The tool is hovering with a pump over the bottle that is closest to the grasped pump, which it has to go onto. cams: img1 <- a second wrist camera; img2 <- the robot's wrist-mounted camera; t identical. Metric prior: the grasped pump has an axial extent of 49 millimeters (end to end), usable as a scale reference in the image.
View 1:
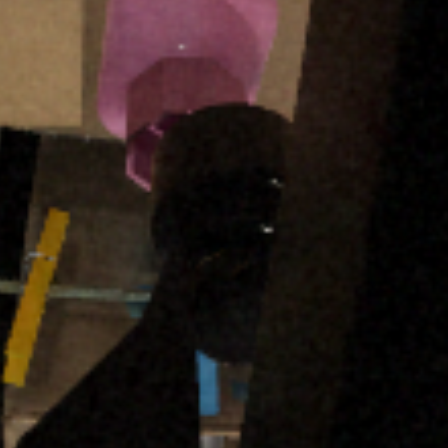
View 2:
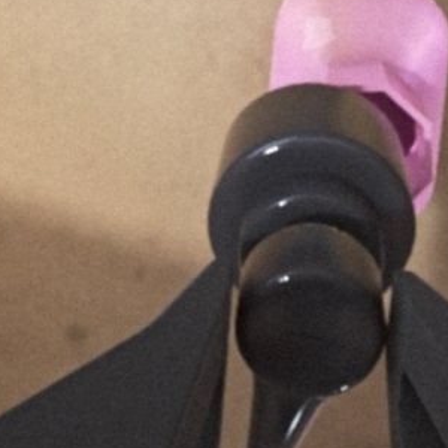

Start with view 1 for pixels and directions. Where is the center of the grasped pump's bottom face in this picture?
(231, 168)
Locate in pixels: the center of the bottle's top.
(187, 158)
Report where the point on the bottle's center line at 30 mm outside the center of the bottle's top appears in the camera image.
(190, 261)
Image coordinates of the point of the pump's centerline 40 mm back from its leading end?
(244, 297)
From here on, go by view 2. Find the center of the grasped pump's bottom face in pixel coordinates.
(311, 168)
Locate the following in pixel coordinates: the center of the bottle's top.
(360, 154)
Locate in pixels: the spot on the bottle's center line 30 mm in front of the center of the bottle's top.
(367, 216)
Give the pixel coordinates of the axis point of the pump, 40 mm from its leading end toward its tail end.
(310, 297)
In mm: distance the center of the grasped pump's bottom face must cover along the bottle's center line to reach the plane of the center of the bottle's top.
4.2 mm
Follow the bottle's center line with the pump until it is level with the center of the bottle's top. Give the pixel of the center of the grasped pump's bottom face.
(312, 161)
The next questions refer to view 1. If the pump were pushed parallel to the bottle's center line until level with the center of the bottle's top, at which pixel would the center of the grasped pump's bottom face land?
(230, 155)
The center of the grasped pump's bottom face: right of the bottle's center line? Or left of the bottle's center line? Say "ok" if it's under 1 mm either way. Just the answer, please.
right
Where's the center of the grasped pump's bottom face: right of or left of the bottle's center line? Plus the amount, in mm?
right, 9.5 mm
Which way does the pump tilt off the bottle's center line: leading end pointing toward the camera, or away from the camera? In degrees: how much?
away, 7°
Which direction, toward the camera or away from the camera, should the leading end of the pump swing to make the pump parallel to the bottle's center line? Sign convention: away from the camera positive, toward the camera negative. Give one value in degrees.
-7
